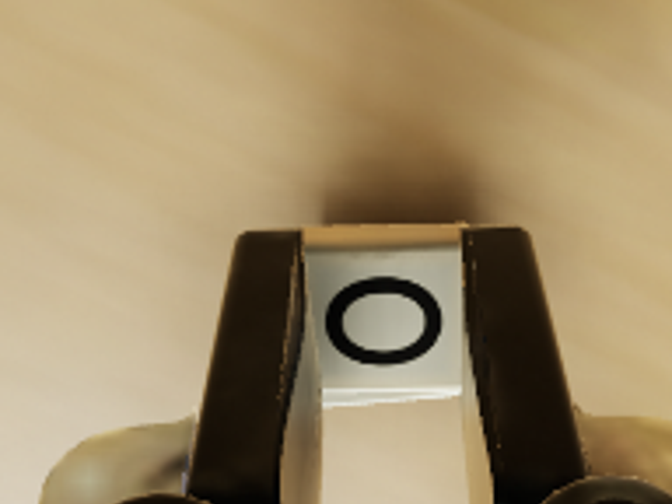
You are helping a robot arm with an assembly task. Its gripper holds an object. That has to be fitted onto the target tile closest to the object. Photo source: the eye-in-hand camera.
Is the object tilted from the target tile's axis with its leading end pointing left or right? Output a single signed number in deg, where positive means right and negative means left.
0
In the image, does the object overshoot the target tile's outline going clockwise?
Yes.
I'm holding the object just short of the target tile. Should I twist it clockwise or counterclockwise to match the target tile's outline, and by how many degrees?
Counterclockwise, 5 degrees.
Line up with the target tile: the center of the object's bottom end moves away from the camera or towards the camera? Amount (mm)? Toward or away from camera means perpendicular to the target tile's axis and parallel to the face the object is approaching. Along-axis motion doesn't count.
away, 8 mm
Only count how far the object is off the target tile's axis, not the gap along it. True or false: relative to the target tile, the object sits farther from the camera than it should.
False
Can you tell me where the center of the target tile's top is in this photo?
(384, 341)
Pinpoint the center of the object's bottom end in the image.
(384, 300)
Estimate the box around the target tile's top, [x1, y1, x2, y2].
[287, 262, 473, 412]
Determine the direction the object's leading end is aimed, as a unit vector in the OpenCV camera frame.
[-0.02, -0.49, 0.87]
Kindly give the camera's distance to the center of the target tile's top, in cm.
11.7 cm
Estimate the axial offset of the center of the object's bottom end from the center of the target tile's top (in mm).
4 mm
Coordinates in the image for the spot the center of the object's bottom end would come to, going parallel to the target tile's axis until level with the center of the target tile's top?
(383, 277)
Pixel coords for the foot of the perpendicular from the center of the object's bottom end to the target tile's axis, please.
(385, 365)
